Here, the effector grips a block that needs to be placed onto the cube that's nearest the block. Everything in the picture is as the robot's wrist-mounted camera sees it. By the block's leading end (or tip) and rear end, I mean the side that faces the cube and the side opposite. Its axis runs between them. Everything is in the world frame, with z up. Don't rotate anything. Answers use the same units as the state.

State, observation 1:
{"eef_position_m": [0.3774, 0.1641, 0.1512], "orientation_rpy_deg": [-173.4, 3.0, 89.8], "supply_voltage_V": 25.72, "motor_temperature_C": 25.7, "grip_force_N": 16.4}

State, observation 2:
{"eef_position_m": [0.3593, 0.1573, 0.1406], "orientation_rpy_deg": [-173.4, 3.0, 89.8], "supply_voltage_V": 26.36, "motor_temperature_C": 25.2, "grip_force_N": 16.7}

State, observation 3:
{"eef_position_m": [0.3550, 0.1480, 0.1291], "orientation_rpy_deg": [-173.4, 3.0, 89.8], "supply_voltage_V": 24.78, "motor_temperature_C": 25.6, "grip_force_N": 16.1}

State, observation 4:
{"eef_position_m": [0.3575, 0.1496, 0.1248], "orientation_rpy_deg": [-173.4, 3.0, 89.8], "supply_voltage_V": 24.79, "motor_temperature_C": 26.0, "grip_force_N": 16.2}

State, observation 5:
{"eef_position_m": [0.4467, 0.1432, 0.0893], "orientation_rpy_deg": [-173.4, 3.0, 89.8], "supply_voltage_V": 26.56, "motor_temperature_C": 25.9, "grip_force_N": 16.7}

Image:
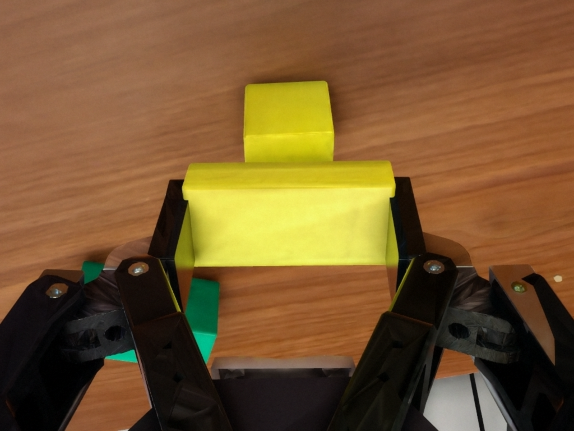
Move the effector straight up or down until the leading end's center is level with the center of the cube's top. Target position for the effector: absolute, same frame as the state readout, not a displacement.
[0.4467, 0.1432, 0.0738]
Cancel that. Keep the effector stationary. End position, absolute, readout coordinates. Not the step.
[0.4467, 0.1432, 0.0893]
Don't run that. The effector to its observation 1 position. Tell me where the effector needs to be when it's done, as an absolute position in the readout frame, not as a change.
[0.3774, 0.1641, 0.1512]
